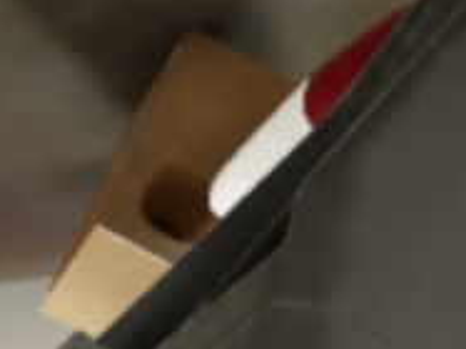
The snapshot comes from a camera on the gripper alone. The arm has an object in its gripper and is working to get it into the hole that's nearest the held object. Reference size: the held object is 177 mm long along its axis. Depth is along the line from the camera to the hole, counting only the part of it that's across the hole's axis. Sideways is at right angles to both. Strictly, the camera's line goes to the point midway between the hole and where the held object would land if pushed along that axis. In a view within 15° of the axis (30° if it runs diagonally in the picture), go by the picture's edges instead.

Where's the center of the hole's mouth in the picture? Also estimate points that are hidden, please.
[180, 203]
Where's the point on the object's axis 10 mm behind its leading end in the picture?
[248, 184]
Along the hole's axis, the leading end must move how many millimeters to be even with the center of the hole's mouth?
6 mm
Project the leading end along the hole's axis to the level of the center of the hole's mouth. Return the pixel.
[206, 221]
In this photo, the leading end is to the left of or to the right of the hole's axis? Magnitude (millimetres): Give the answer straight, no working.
5 mm right
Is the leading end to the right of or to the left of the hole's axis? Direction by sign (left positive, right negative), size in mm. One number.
-5
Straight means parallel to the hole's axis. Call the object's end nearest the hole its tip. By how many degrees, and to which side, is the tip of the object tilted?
9° to the left
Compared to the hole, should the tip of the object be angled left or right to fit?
Right.
